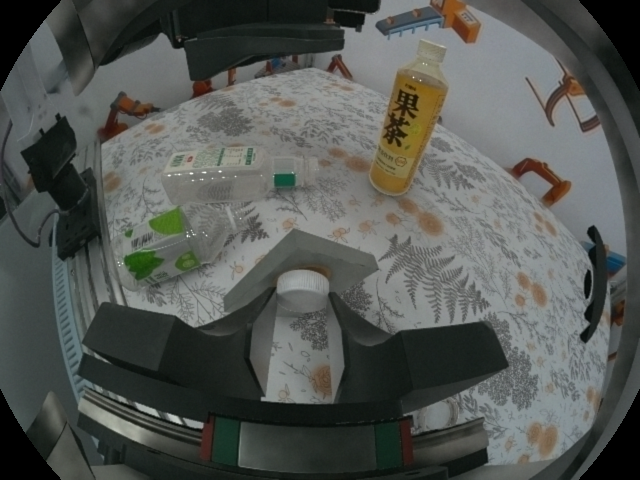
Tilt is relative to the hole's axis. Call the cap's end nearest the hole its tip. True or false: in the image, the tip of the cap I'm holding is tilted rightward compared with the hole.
True

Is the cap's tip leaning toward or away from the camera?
It's leaning away from the camera.

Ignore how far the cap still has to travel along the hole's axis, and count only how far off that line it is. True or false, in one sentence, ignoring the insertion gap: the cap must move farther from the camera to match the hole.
True, it must move farther from the camera.

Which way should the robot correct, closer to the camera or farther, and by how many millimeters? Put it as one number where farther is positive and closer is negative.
+3.2 mm

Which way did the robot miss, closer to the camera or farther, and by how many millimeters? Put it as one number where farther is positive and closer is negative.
-3.2 mm
